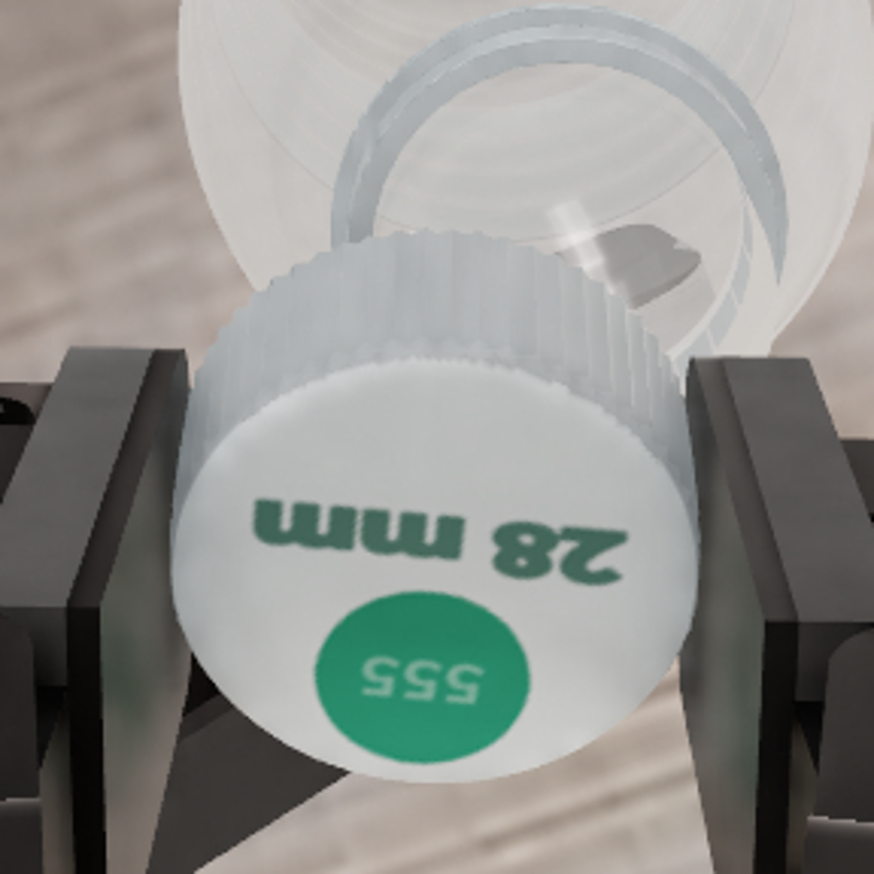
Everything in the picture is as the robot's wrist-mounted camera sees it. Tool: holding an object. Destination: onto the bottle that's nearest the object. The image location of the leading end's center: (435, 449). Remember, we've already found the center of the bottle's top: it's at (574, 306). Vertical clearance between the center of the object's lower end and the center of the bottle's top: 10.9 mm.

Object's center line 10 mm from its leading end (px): (435, 546)
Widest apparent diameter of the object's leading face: 508 px
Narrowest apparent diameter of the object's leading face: 426 px
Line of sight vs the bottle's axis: 19 degrees
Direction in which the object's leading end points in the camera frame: [0.04, -0.43, 0.90]
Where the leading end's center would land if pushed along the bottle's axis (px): (432, 386)
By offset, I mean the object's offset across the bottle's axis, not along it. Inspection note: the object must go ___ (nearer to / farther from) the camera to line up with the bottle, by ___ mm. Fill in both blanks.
Nearer to, 4 mm
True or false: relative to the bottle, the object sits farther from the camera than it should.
True
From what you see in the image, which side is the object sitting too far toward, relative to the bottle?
The left
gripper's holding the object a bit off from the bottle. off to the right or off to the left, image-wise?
to the left
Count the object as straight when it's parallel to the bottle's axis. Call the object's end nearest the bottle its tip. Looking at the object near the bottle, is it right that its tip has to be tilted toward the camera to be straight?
No
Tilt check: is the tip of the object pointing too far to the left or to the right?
right
